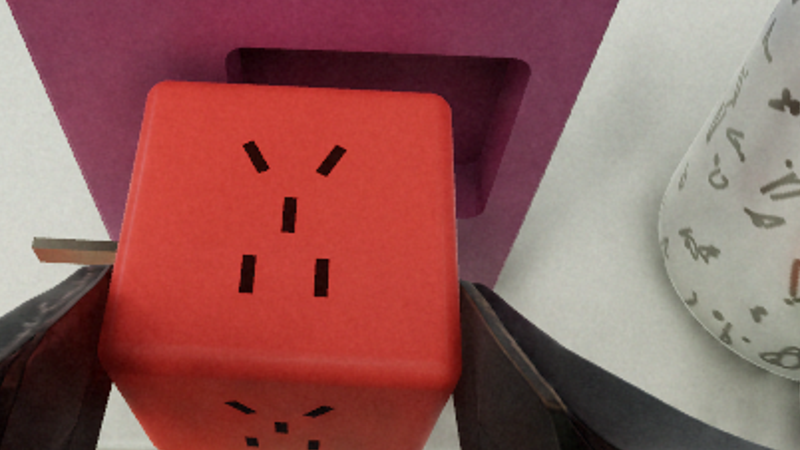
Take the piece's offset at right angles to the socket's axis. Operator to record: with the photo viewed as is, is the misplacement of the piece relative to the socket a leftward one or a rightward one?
Leftward
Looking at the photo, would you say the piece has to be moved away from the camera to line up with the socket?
No
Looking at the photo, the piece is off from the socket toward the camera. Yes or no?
No
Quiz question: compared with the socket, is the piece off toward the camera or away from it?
Away from it
